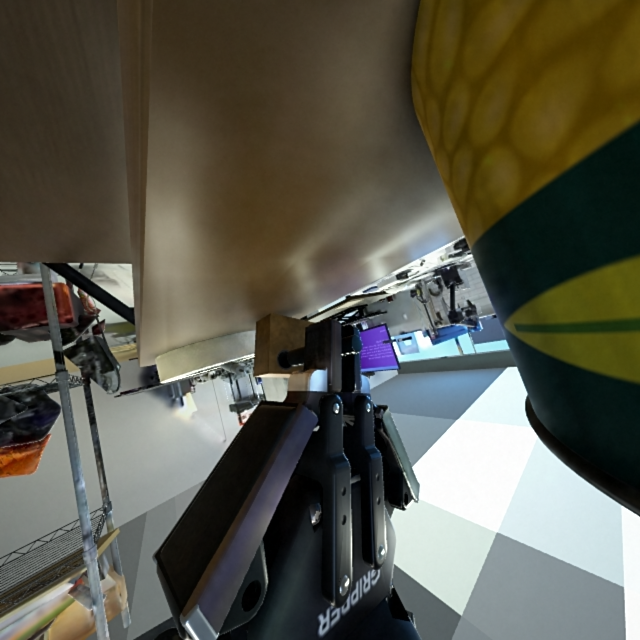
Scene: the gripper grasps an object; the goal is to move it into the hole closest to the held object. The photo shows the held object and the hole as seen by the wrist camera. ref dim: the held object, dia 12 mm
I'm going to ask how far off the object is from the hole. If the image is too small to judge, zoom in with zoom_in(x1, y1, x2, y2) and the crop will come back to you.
zoom_in(240, 300, 340, 400)
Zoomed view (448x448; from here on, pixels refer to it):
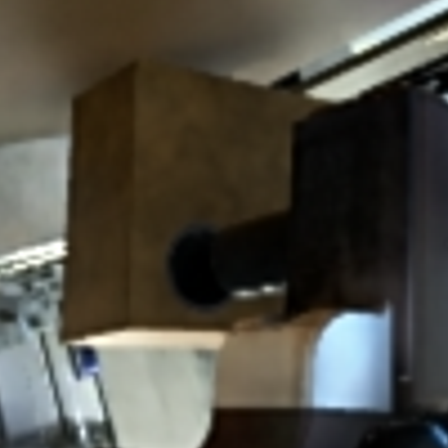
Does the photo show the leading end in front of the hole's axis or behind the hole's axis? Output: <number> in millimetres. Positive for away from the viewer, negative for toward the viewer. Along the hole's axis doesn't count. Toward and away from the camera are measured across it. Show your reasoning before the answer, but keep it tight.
Leading end at [241, 259], hole at [205, 267]
Gap along the axis ≈ 22.0 mm
Pushed straight in, it lands at [168, 279]
Its miss has a component of 38.5 px toward the viewer
Scale that way ≈ 5.05 px/mm
Offset = 38.5 / 5.05 = 7.6 mm
Answer: -7.6
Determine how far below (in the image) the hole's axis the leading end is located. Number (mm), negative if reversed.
0.3
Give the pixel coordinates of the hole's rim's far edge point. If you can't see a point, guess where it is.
[236, 258]
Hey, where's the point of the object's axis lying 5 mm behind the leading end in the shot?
[262, 254]
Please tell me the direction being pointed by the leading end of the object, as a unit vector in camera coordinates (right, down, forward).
[-0.69, 0.25, 0.68]
